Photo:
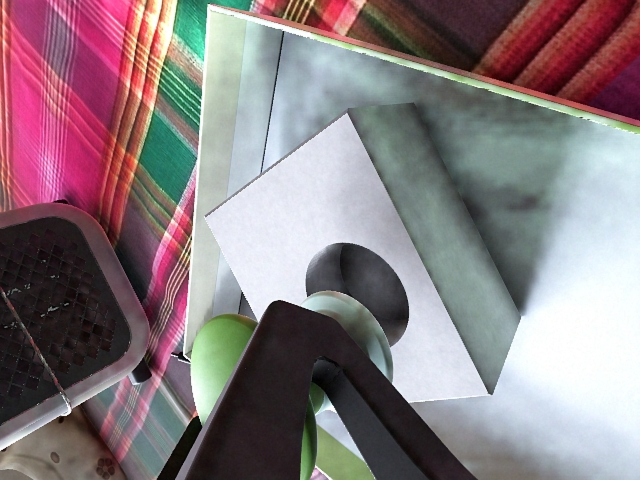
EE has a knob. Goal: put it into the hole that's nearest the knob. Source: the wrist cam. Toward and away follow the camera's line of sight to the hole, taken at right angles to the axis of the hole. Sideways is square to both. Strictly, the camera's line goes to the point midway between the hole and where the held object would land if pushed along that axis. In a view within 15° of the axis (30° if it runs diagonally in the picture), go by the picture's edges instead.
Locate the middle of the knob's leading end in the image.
[339, 351]

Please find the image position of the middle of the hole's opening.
[353, 298]

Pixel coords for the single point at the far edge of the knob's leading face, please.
[307, 378]

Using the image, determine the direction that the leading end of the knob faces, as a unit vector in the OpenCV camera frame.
[0.65, -0.13, 0.75]

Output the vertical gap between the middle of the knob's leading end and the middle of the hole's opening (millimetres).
16.2

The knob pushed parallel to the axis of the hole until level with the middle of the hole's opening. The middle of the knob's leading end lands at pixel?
[370, 321]

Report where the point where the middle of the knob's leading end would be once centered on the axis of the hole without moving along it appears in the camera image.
[320, 325]
